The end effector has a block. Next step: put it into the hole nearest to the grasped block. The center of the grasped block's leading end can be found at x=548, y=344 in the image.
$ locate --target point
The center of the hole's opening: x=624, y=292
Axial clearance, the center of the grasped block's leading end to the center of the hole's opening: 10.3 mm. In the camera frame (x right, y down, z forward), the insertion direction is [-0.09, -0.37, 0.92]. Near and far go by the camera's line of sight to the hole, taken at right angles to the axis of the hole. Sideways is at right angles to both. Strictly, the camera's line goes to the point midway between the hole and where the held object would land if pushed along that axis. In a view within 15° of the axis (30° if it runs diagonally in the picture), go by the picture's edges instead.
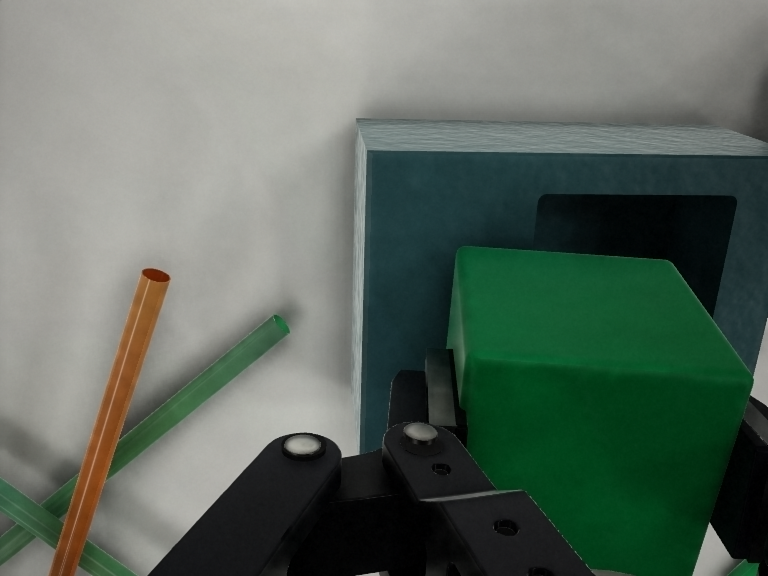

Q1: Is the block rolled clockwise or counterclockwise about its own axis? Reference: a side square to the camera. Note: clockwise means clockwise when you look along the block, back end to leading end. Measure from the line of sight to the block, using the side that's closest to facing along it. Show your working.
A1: Across its leading end, its midline runs from x=447, y=337 to x=649, y=352
Square to the camera, that would run from x=451, y=369 to x=650, y=318
So it's rolled about 22° clockwise
So: clockwise
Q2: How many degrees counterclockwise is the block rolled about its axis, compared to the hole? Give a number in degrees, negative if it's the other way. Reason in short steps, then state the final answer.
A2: Across its leading end, its midline runs from x=447, y=337 to x=649, y=352
Matched to the hole, that would run from x=447, y=339 to x=650, y=350
So it's rolled about 1° clockwise
So: -1
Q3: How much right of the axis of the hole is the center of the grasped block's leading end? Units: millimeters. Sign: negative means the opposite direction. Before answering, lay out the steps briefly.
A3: Leading end at x=548, y=344, hole at x=624, y=292
Gap along the axis ≈ 10.3 mm
Pushed straight in, it lands at x=536, y=326
Its miss has a component of 89.6 px left
Scale that way ≈ 4.0 px/mm
Offset = 89.6 / 4.0 = 22.4 mm
So: -22.4
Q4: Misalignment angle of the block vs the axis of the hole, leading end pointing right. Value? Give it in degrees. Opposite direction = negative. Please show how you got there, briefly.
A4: Leading end at x=548, y=344
50 mm back along its center line: x=587, y=482
If it were straight, that would be at x=628, y=466
The difference has a component of 42.2 px left
At about 5.48 px/mm, that's 42.2 / 5.48 = 7.7 mm
Its back end leans asin(7.7 / 50) = 9° that way, so its leading end points right
So: 9
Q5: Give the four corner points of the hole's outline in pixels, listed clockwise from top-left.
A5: x=538, y=193, x=738, y=195, x=699, y=379, x=517, y=382
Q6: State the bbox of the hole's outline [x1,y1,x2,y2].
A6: [517, 193, 738, 382]
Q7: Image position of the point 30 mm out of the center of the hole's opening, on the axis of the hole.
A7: x=677, y=344
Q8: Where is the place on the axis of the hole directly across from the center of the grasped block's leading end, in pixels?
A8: x=640, y=308
